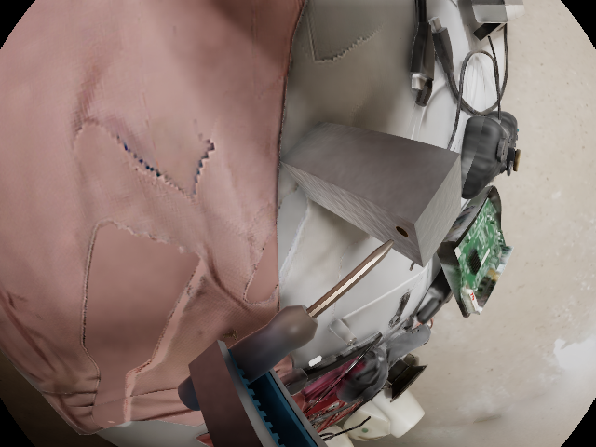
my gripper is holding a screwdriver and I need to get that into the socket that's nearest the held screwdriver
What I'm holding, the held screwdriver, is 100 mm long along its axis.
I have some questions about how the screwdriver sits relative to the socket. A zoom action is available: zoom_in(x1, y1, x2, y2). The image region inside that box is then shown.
zoom_in(310, 210, 430, 330)
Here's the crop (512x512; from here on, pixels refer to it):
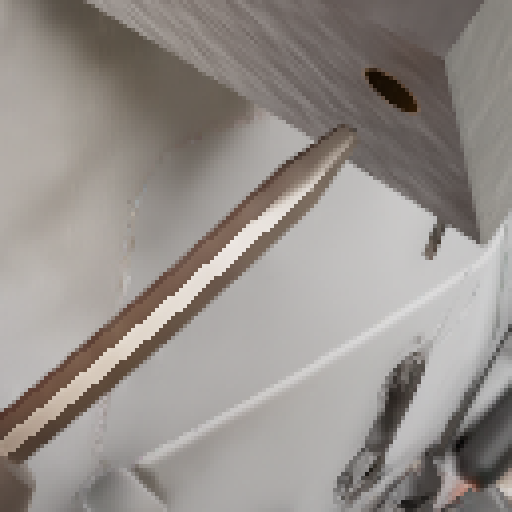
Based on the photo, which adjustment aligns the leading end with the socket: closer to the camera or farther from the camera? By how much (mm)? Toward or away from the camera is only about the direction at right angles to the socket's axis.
closer, 8.1 mm
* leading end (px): x=355, y=128
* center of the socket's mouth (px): x=391, y=90
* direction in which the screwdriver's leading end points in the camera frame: [0.75, -0.66, 0.02]
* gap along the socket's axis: 1.4 mm
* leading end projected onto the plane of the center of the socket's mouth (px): x=366, y=114
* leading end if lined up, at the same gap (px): x=379, y=106
